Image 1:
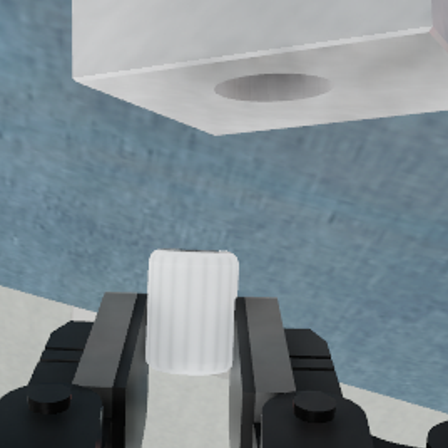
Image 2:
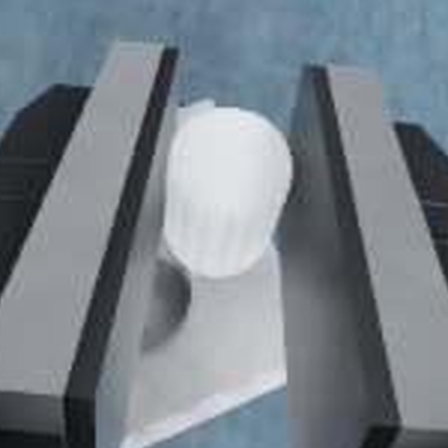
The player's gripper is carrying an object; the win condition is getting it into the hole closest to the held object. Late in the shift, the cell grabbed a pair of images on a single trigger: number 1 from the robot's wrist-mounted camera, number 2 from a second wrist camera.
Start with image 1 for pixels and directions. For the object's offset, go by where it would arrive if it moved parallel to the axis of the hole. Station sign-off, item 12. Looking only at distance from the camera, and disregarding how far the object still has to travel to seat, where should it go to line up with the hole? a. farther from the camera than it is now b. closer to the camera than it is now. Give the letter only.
b

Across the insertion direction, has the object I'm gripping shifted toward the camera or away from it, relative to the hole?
It has shifted away from the camera.

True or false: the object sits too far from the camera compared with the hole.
True

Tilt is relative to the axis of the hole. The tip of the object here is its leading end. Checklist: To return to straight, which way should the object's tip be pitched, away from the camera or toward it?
The tip should be pitched 6° away from the camera.

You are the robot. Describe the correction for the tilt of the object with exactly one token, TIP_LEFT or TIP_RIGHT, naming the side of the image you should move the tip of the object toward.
TIP_LEFT

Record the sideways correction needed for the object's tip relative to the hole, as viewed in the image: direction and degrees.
Left, 4°

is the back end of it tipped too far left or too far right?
left

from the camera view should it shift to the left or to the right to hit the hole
to the right

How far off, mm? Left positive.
12.8 mm
